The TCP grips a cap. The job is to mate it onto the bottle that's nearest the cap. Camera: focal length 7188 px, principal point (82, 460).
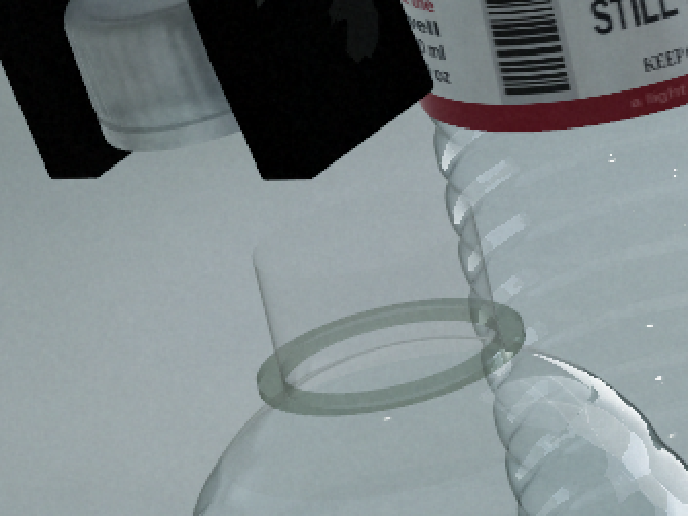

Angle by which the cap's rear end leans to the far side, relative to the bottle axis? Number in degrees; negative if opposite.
-2

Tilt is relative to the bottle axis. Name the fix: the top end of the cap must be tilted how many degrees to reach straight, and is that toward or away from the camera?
2 degrees away from the camera

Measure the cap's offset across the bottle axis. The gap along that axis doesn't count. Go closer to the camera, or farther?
Farther.

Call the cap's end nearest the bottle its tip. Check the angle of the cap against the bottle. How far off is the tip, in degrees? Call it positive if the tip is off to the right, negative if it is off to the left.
+7°

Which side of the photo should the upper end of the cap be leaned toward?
The right.
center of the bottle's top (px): (388, 348)
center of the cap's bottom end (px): (227, 88)
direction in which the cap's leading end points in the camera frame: [0.35, 0.87, 0.36]
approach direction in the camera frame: [0.23, 0.91, 0.34]
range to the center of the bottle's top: 78.0 cm

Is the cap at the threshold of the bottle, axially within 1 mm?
no
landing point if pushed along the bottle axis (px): (297, 385)
